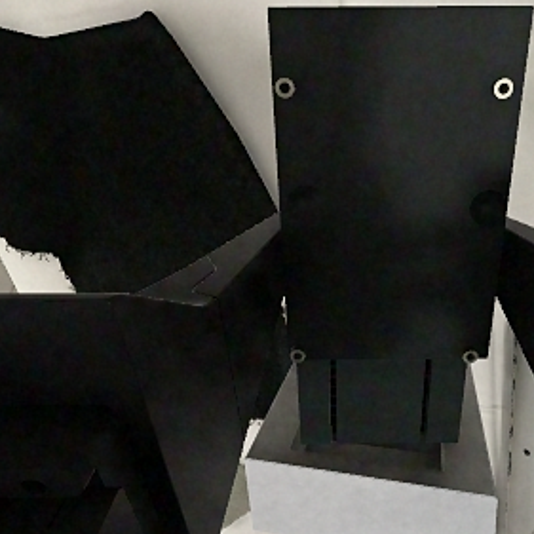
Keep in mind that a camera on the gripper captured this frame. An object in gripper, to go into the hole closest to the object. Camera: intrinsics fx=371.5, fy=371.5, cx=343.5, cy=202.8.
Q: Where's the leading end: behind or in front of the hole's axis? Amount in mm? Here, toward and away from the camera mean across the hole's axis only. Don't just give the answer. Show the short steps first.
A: Leading end at (377, 419), hole at (368, 435)
Gap along the axis ≈ 12.5 mm
Pushed straight in, it lands at (377, 446)
Its miss has a component of 11.0 px toward the viewer
Scale that way ≈ 2.15 px/mm
Offset = 11.0 / 2.15 = 5.1 mm
Answer: in front, 5.1 mm
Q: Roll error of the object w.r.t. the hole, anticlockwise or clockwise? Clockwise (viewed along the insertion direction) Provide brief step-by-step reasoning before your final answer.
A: Across its leading end, its midline runs from (303, 420) to (450, 418)
Matched to the hole, that would run from (306, 408) to (453, 431)
So it's rolled about 12° anticlockwise
Answer: anticlockwise
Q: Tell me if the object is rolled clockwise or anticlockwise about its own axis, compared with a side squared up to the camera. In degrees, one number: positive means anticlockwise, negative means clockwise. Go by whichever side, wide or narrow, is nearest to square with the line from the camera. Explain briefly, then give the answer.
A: Across its leading end, its midline runs from (303, 420) to (450, 418)
Square to the camera, that would run from (304, 413) to (452, 426)
So it's rolled about 7° anticlockwise
Answer: 7
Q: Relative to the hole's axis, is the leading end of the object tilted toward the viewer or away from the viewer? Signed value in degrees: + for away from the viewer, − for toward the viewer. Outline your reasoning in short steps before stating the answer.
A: Leading end at (377, 419)
50 mm back along its center line: (380, 305)
If it were straight, that would be at (374, 300)
The difference has a component of 4.7 px toward the viewer
At about 1.43 px/mm, that's 4.7 / 1.43 = 3.3 mm
Its tail end leans asin(3.3 / 50) = 4° that way, so its leading end points away from the viewer
Answer: 4
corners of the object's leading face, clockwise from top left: (305, 399), (443, 398), (458, 442), (300, 444)
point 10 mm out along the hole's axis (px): (367, 414)
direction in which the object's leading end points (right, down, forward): [0.01, 0.95, 0.30]
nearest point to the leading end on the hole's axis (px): (367, 409)
